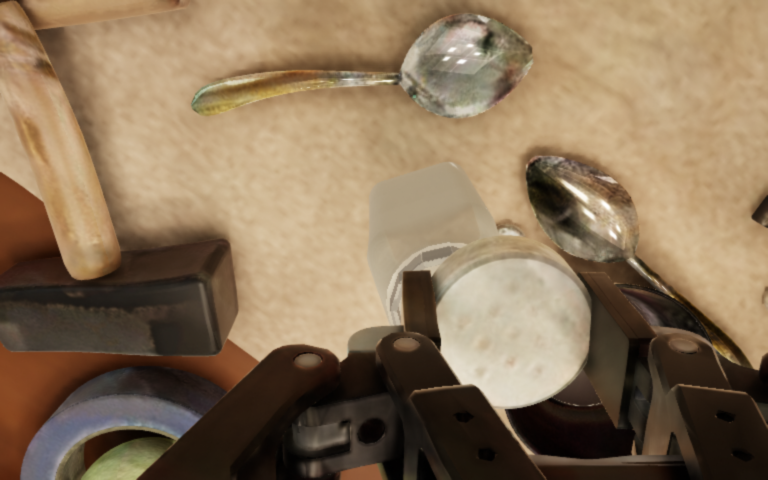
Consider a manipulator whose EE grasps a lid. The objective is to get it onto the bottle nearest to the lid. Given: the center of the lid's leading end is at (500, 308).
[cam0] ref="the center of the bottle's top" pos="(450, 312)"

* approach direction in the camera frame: [0.00, -0.30, 0.95]
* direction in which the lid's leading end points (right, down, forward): [-0.01, -0.30, 0.95]

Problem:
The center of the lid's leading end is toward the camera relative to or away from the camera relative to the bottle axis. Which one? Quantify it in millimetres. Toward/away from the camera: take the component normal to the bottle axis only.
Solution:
toward, 7 mm

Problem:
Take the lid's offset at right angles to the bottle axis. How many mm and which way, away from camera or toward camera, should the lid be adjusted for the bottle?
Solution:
7 mm away from the camera.

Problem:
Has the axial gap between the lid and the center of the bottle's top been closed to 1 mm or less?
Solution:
no
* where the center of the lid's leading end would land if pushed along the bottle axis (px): (487, 277)
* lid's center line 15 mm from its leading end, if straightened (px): (510, 334)
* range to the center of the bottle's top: 20.0 cm
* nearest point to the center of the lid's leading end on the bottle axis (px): (458, 347)

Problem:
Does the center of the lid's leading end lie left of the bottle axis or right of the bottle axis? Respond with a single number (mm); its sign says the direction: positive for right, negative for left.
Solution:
13

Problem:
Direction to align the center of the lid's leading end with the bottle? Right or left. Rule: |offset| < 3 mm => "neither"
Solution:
left
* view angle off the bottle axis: 24°

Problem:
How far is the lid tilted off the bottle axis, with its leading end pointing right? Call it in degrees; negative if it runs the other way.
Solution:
-1
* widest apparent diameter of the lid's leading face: 160 px
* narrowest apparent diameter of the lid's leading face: 142 px
